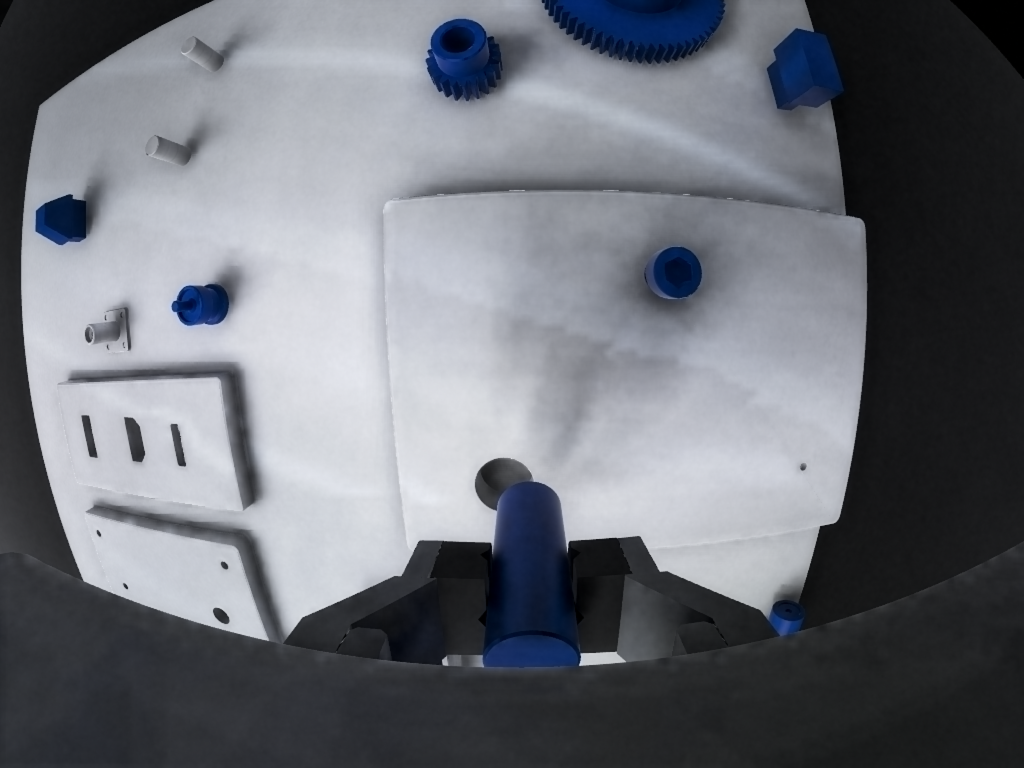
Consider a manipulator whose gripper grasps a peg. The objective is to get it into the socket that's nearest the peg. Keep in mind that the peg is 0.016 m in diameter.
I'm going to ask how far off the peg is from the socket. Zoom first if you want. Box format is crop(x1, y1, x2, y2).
crop(410, 330, 730, 650)
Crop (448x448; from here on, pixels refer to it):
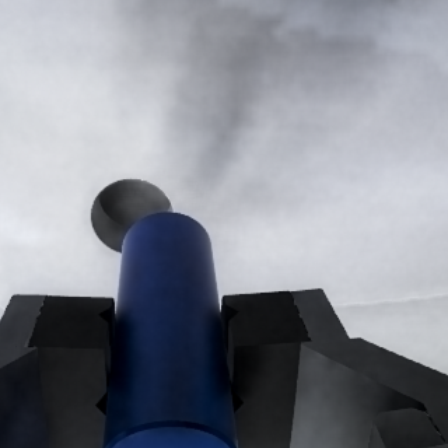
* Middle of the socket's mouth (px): (132, 217)
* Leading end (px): (167, 249)
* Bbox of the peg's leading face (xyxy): [122, 210, 211, 284]
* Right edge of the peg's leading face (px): (211, 250)
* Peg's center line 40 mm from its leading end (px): (169, 413)
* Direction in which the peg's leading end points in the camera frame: [0.02, -0.29, 0.96]
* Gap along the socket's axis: 16.1 mm
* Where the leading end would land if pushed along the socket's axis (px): (166, 214)
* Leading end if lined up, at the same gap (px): (128, 252)
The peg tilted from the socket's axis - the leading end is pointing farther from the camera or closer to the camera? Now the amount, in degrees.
Closer, 6.2°
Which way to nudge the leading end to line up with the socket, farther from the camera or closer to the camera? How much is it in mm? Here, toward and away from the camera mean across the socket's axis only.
Farther, 1.2 mm
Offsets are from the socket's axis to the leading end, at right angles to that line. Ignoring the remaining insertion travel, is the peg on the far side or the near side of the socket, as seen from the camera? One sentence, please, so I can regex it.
It is on the near side.
